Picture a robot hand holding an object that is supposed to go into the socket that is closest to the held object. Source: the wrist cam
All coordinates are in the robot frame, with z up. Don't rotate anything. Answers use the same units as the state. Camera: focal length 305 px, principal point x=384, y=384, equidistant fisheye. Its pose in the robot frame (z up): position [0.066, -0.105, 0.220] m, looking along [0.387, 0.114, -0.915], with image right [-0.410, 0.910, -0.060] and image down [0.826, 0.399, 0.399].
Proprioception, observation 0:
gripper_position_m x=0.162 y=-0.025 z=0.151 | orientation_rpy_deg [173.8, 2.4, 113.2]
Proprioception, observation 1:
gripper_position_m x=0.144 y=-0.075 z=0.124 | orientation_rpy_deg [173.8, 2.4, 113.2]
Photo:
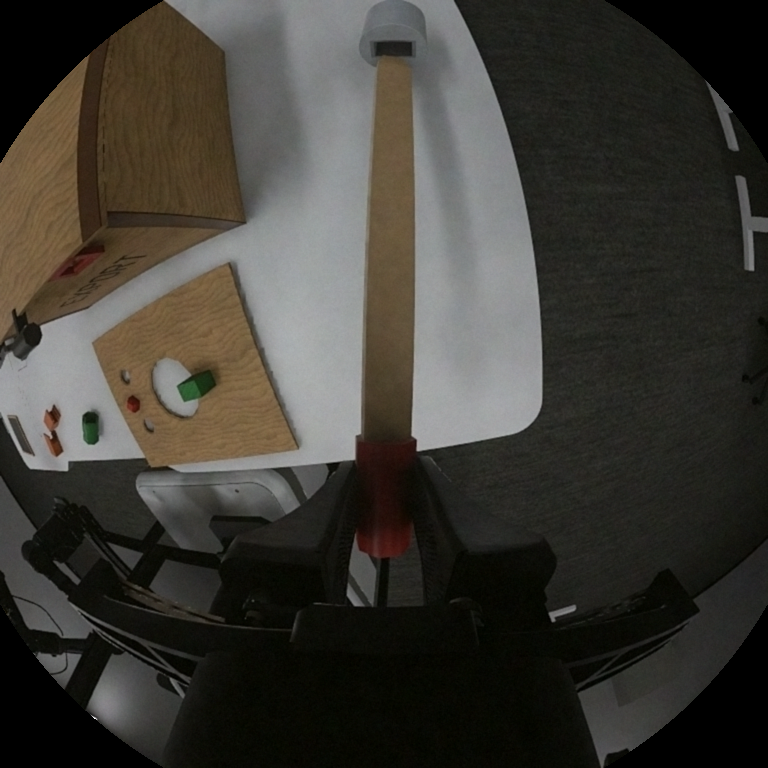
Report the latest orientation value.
[173.8, 2.4, 113.2]
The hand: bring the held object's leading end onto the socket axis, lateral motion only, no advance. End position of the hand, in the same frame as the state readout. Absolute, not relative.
x=0.143 y=-0.076 z=0.128
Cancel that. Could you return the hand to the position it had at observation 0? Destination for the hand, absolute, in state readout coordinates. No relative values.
x=0.162 y=-0.025 z=0.151
